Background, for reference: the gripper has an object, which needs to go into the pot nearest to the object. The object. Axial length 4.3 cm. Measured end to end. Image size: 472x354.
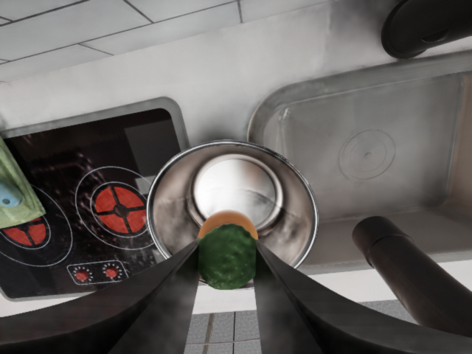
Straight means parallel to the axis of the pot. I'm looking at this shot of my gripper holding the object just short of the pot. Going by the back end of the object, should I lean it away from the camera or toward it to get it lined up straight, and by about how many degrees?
Away from the camera, 22°
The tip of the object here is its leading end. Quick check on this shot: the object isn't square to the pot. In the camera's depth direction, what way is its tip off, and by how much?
Away from the camera, 22°
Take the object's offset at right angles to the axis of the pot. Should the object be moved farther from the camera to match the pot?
No
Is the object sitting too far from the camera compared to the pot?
Yes
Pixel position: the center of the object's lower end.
(228, 236)
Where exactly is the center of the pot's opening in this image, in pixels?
(230, 224)
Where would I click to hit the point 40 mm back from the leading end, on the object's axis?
(225, 257)
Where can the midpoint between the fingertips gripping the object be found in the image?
(226, 244)
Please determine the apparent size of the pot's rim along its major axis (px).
165 px
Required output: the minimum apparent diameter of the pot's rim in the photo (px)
140 px
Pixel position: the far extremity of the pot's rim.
(219, 285)
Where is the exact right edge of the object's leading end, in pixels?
(256, 241)
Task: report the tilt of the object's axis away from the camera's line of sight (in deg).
14 deg
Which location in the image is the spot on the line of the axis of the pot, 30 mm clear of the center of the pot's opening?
(224, 253)
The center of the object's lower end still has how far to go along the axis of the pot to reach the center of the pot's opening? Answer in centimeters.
0.77 cm
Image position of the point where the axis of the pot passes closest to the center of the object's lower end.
(228, 230)
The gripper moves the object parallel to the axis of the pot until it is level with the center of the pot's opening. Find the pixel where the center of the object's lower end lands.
(229, 229)
